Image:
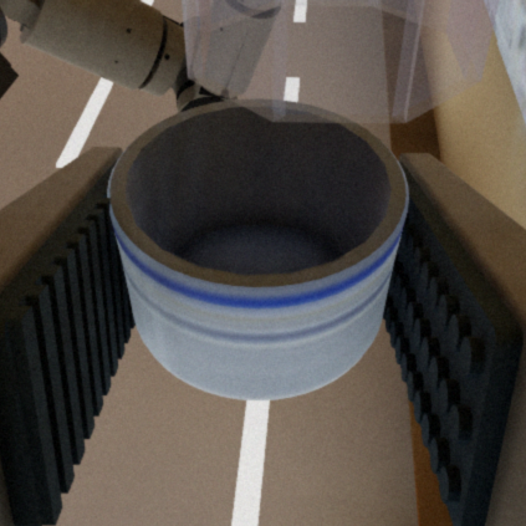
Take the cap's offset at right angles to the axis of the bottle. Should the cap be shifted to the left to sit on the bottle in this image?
No

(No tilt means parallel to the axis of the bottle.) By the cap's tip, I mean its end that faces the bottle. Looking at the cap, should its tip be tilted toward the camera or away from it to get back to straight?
away

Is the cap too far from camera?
Yes

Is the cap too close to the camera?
No.
